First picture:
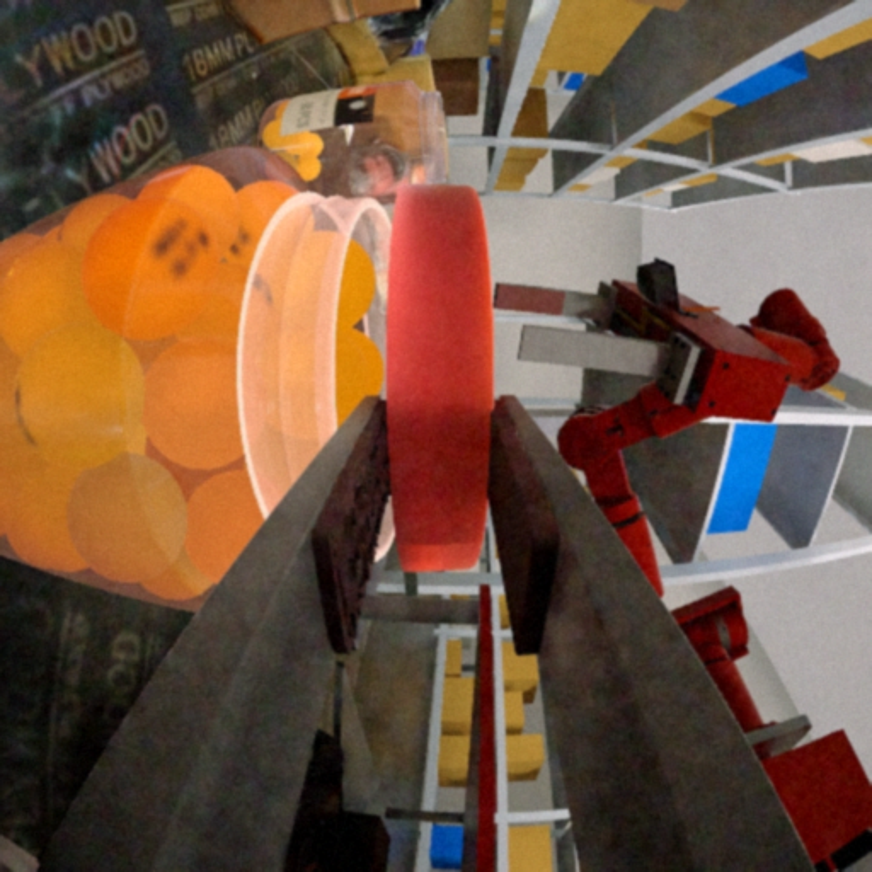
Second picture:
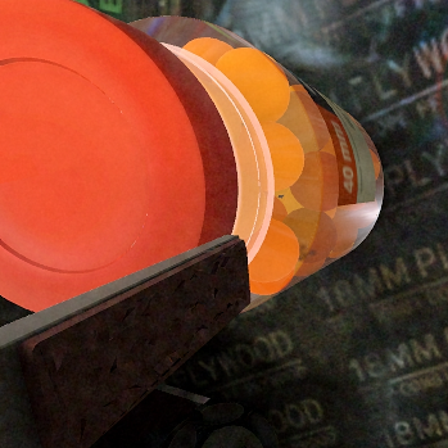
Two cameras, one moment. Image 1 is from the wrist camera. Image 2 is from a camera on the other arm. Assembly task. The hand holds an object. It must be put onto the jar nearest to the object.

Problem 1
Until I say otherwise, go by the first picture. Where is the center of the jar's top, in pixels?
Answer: (385, 379)

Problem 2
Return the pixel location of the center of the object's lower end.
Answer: (407, 377)

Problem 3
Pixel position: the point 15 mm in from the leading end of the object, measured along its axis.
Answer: (452, 377)

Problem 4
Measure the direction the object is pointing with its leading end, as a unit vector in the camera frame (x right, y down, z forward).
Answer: [-1.00, 0.00, 0.00]

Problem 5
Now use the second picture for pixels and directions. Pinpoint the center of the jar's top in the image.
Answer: (120, 177)

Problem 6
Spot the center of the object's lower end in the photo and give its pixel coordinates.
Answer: (99, 173)

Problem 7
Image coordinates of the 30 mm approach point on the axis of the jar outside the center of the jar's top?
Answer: (45, 174)

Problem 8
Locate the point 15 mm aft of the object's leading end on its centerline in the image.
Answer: (64, 173)

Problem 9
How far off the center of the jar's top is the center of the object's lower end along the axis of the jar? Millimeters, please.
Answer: 7.7 mm

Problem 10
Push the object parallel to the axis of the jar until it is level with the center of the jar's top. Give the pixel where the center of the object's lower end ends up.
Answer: (116, 174)

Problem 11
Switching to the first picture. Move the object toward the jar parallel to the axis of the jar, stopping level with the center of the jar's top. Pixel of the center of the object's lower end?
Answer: (384, 378)

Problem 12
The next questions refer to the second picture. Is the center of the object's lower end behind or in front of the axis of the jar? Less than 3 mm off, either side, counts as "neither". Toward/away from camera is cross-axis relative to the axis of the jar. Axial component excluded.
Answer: neither

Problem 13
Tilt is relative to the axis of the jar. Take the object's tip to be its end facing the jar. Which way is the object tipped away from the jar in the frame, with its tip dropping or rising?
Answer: rising

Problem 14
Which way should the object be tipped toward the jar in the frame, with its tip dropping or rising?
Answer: dropping

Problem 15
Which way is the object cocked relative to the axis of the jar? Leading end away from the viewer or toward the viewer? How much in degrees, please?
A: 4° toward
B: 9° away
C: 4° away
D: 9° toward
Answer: C

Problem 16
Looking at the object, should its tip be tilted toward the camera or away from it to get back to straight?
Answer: toward
